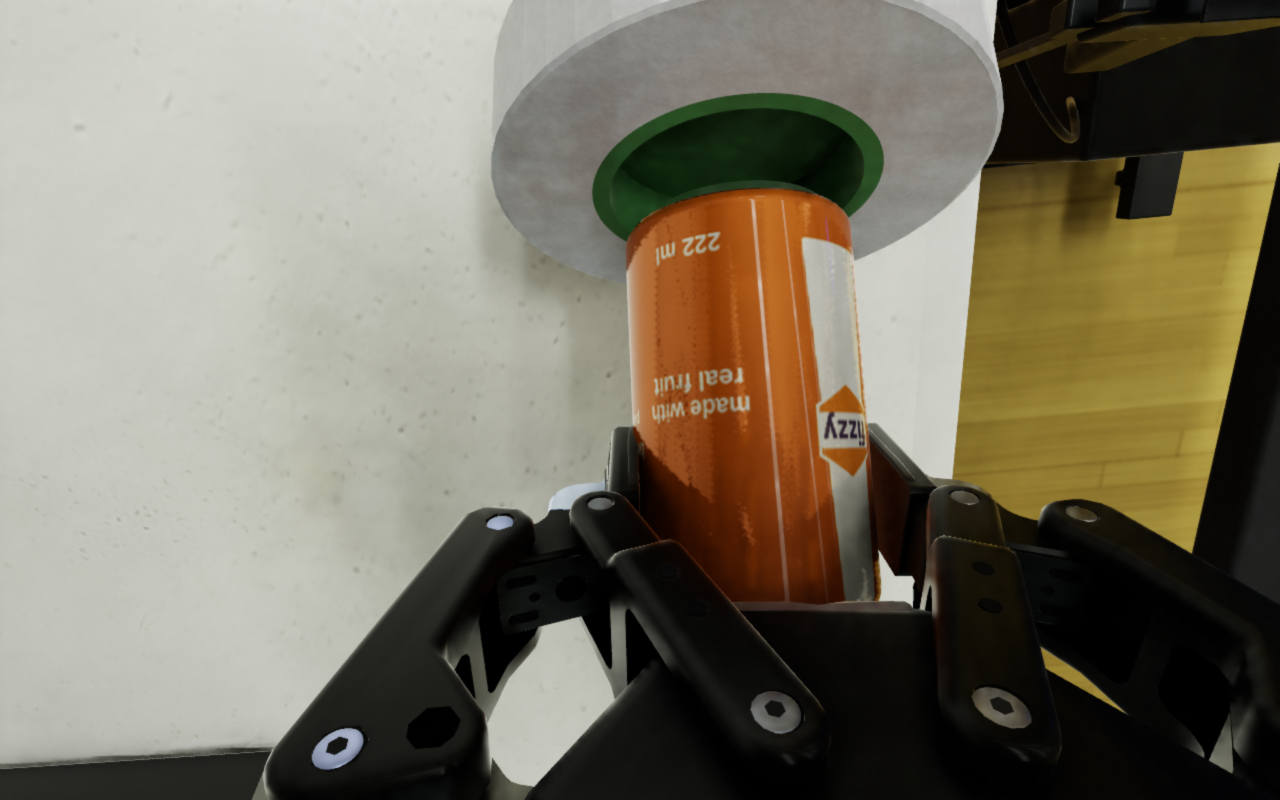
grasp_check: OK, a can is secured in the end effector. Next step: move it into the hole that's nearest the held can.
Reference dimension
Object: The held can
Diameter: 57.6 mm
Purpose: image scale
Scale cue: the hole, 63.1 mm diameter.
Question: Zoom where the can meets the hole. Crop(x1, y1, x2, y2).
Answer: crop(520, 20, 1280, 780)
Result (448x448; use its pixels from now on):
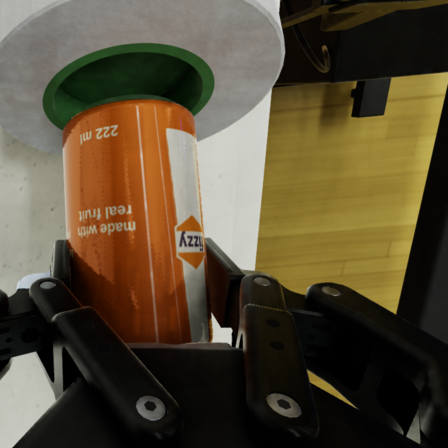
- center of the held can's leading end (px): (126, 118)
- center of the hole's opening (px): (125, 103)
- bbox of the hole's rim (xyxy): [53, 52, 202, 137]
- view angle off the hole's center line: 58.3 degrees
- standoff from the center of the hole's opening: 3 mm
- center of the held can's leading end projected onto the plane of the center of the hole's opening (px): (125, 111)
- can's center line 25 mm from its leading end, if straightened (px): (129, 170)
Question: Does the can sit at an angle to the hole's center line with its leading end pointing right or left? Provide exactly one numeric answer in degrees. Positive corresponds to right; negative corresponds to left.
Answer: 0.8
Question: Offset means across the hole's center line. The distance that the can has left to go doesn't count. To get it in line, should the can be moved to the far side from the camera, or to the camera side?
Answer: To the camera side, 6 mm.
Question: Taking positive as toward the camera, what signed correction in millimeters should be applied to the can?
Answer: +6 mm
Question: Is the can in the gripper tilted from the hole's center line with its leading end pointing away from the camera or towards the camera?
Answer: towards
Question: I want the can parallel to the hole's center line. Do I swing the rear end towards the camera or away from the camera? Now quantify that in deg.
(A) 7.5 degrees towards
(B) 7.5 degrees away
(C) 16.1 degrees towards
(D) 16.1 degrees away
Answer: A
